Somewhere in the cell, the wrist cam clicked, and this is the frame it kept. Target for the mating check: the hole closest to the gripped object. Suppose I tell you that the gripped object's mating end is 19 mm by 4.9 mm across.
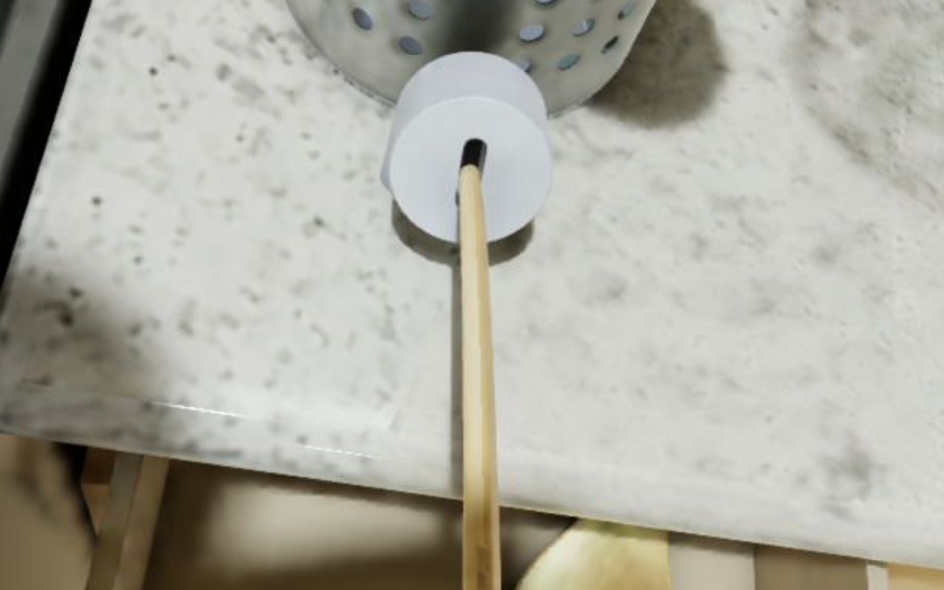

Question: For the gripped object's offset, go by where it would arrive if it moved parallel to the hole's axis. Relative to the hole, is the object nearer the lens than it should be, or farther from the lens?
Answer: Farther
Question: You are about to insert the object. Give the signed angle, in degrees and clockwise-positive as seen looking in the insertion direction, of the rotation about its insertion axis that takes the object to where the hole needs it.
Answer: +16°
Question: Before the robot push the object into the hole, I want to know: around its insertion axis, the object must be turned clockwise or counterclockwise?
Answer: Clockwise
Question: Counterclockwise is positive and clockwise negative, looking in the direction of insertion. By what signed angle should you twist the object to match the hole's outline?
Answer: -16°
